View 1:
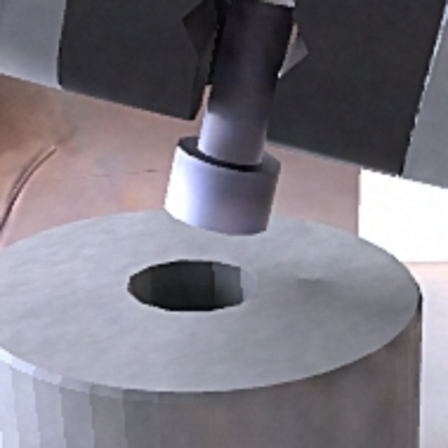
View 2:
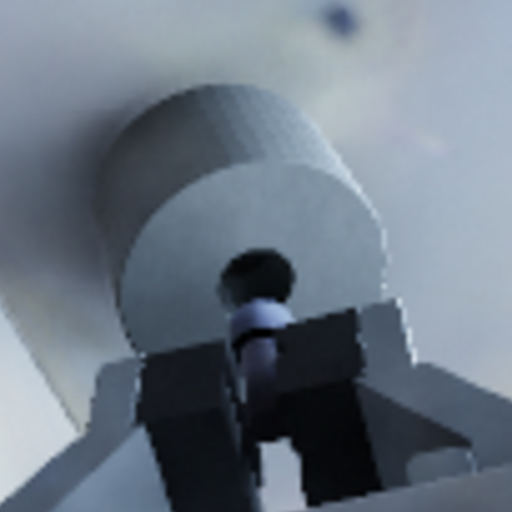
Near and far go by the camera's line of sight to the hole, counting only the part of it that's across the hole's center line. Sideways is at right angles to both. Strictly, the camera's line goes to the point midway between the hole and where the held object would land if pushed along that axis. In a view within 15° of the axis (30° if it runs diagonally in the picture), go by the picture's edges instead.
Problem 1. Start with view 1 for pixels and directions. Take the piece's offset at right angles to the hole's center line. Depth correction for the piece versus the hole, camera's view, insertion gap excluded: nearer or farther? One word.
nearer
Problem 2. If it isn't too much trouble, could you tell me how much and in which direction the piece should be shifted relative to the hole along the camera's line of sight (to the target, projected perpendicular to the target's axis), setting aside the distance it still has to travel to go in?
3 mm toward the camera
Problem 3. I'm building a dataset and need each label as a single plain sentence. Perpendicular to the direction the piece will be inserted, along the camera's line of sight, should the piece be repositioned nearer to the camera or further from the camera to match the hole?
It should be repositioned nearer to the camera.
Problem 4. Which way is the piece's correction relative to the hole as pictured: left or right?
Left
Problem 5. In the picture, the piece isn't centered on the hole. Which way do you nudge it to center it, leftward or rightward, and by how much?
Leftward, 2 mm
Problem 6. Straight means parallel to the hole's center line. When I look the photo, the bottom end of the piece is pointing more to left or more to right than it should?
left
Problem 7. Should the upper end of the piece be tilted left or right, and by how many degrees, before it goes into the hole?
Left, 13 degrees
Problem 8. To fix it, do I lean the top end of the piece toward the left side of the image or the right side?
Left side
